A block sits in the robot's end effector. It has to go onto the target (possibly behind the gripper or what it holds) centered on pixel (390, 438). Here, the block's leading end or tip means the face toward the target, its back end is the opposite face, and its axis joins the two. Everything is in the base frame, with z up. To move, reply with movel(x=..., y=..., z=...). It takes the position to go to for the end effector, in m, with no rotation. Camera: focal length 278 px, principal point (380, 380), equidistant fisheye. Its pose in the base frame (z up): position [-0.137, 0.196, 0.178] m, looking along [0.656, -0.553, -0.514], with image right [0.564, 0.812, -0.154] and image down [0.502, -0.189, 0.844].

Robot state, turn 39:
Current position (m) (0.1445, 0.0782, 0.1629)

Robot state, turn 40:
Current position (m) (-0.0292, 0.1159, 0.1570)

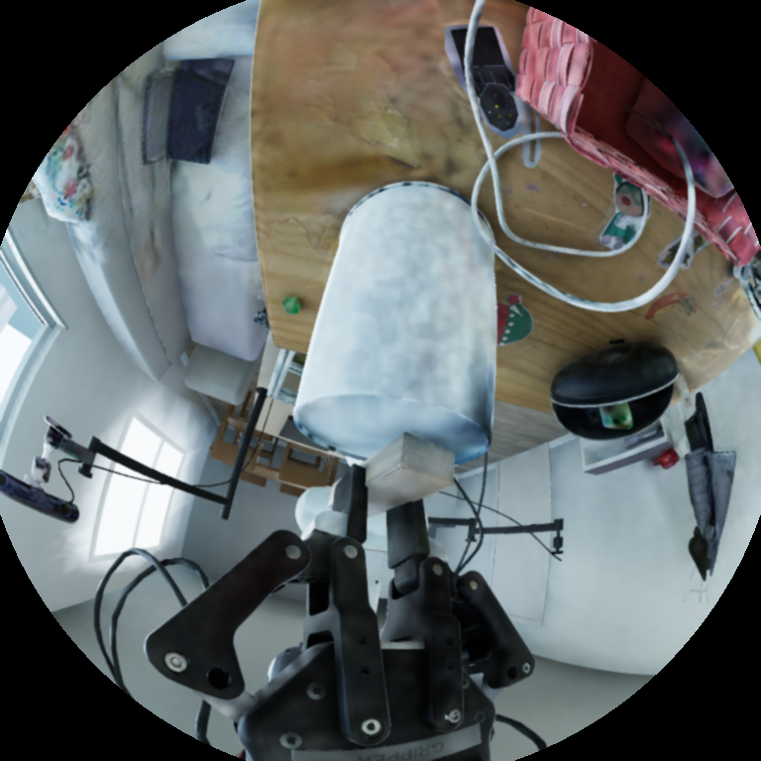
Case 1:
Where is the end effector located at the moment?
(-0.0292, 0.1159, 0.1570)
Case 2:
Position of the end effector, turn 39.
(0.1445, 0.0782, 0.1629)
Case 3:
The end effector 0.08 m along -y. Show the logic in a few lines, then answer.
Now at (-0.0292, 0.1159, 0.1570)
Move by (0.0000, -0.0800, 0.0000)
x: -0.0292 + 0.0000 = -0.0292
y: 0.1159 - 0.0800 = 0.0359
z: 0.1570 + 0.0000 = 0.1570
=> movel(x=-0.0292, y=0.0359, z=0.1570)
